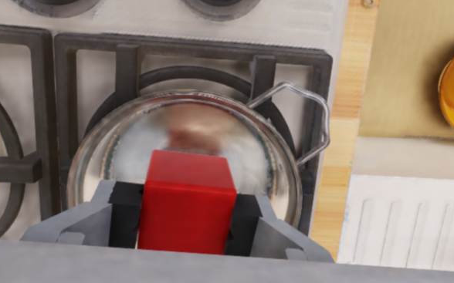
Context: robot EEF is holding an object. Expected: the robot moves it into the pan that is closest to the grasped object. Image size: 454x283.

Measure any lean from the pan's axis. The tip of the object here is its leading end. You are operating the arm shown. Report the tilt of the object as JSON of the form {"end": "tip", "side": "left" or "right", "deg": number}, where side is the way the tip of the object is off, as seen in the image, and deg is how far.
{"end": "tip", "side": "left", "deg": 5.1}
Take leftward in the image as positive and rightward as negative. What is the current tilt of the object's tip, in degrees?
5.1°
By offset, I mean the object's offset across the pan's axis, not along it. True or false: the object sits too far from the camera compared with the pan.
False
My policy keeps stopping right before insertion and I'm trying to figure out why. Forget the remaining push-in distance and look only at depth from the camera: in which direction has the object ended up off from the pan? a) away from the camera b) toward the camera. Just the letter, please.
b
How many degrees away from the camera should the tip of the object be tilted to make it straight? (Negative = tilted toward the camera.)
2.8°
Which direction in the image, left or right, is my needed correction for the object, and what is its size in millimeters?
Right, 2 mm
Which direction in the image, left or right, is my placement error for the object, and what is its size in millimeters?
Left, 2 mm
